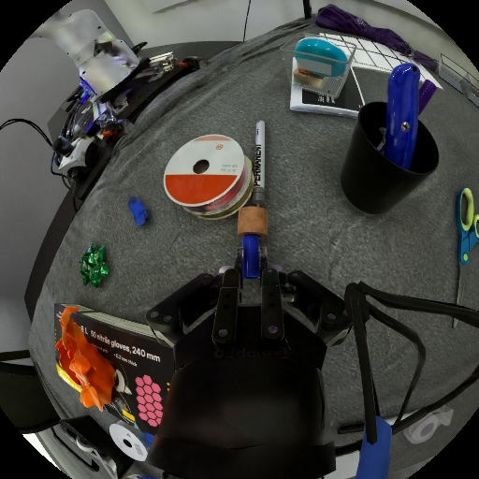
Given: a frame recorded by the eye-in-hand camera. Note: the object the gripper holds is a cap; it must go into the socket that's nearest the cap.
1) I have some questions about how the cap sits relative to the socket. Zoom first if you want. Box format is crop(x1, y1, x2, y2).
crop(210, 220, 310, 320)
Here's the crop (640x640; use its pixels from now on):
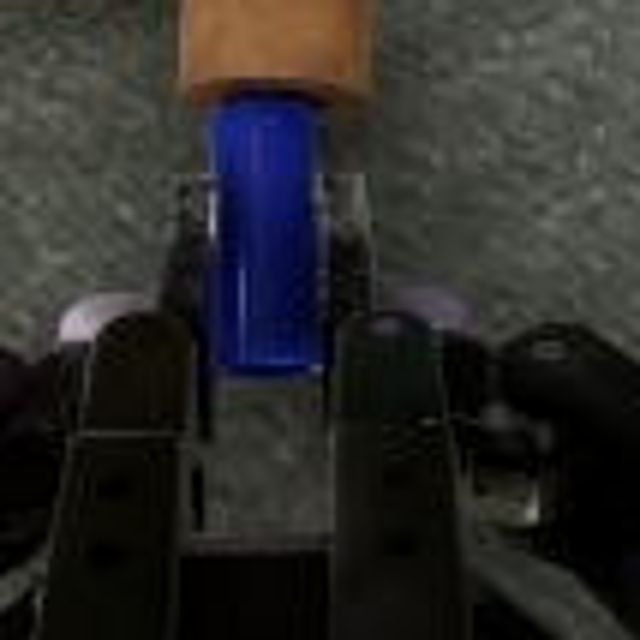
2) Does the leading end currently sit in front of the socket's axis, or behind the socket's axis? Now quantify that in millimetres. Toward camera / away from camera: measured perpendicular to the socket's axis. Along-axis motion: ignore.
Can't tell exactly from this view: probably between 2 mm in front and 13 mm behind. I'd look again from closer, or from another side.
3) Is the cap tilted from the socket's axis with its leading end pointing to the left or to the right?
left
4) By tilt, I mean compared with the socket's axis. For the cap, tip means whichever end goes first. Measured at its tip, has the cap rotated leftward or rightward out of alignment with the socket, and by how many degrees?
Leftward, 3.7°
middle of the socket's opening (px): (274, 103)
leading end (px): (261, 115)
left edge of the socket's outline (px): (216, 101)
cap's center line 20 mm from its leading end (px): (265, 239)
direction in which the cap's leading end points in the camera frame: [-0.02, -0.94, 0.33]
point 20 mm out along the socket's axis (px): (270, 230)
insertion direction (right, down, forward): [0.04, -0.97, 0.24]
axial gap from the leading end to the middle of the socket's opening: 1 mm
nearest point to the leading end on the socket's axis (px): (274, 112)
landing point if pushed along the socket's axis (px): (261, 106)
